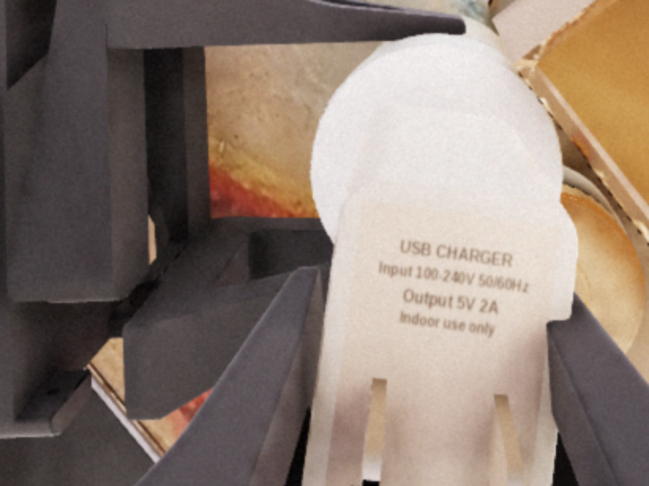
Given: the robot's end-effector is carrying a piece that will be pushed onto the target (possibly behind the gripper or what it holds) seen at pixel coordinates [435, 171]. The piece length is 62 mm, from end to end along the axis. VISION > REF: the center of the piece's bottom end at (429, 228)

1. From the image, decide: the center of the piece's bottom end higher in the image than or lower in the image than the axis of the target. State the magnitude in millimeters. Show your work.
Leading end at (429, 228), target at (435, 171)
Gap along the axis ≈ 27.3 mm
Pushed straight on, it lands at (434, 183)
Its miss has a component of 11.8 px down in the image
Scale that way ≈ 5.11 px/mm
Offset = 11.8 / 5.11 = 2.3 mm
So: lower, 2.3 mm
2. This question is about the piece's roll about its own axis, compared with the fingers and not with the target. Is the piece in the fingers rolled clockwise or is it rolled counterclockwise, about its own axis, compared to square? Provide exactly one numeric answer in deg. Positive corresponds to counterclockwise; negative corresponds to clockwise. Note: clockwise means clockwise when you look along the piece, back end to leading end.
-9
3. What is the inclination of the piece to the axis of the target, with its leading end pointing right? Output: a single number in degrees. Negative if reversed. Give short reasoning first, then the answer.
Leading end at (429, 228)
50 mm back along its center line: (441, 388)
If it were straight, that would be at (414, 390)
The difference has a component of 27.8 px right
At about 9.78 px/mm, that's 27.8 / 9.78 = 2.8 mm
Its back end leans asin(2.8 / 50) = 3° that way, so its leading end points left
So: -3
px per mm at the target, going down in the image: 5.1
